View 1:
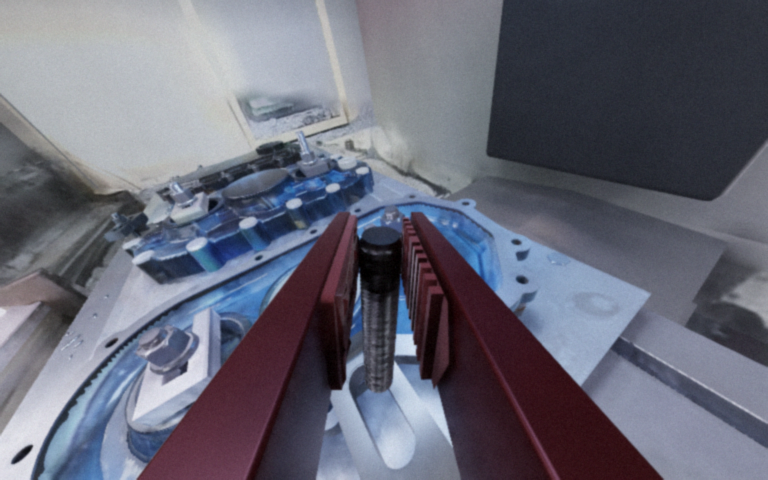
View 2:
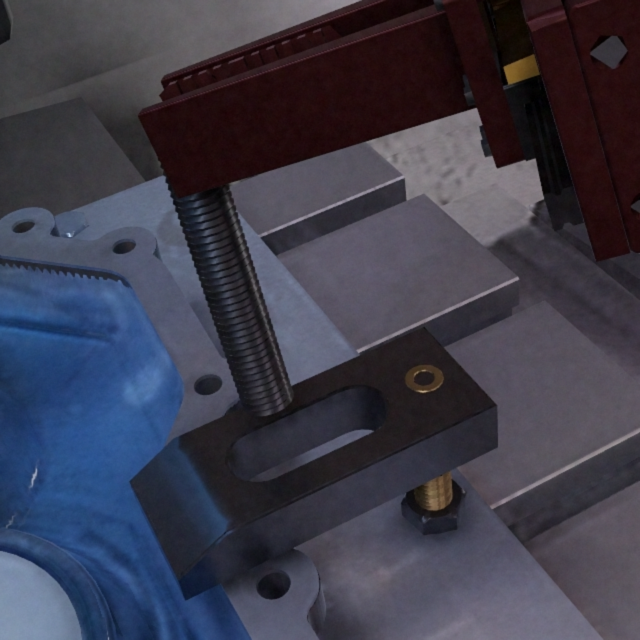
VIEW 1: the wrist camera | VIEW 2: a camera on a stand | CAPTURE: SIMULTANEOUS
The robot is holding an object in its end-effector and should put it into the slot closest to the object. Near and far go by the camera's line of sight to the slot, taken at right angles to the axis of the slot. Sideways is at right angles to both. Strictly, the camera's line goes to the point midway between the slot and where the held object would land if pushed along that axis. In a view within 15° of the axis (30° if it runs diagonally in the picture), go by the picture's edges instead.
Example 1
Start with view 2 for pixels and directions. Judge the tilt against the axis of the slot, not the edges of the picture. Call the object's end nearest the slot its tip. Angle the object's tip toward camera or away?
away
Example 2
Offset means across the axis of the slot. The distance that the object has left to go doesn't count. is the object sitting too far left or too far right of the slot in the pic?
too far left
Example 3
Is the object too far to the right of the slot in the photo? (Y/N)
N
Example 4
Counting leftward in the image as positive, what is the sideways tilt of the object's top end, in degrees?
5°
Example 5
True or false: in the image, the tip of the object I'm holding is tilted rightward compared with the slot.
True
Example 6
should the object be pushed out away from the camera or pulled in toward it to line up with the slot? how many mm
pulled in toward the camera, 5 mm
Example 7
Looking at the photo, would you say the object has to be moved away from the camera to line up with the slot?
No
